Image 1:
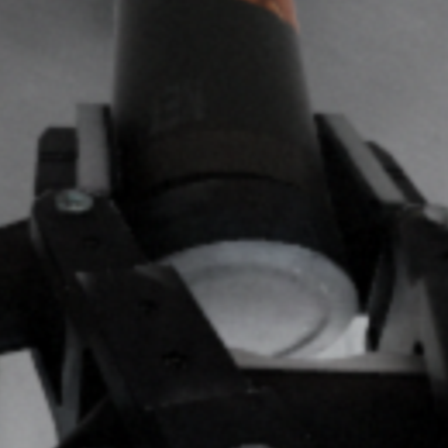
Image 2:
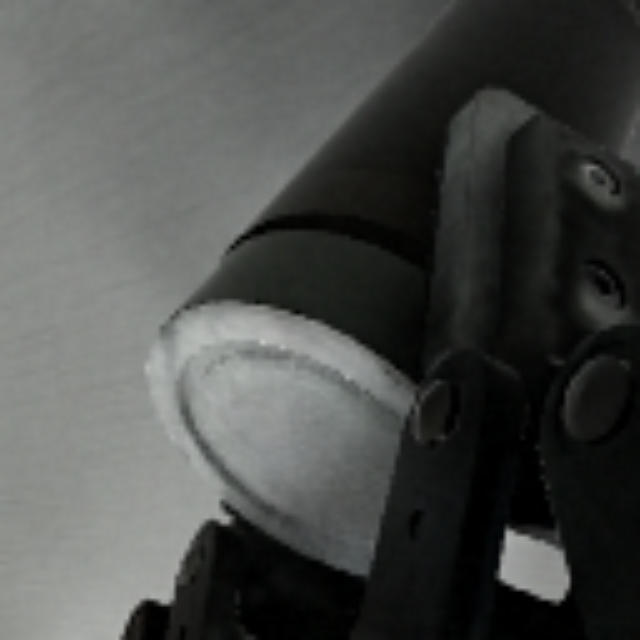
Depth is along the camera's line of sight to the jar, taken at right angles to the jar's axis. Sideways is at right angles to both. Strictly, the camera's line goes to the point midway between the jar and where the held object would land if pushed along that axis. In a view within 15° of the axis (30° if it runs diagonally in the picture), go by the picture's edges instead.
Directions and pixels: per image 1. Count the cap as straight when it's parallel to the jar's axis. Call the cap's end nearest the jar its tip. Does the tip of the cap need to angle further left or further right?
Further right
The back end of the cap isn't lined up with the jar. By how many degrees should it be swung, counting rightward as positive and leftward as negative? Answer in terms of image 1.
-4°
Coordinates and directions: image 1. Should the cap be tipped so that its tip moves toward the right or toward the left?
Its tip should move toward the right.
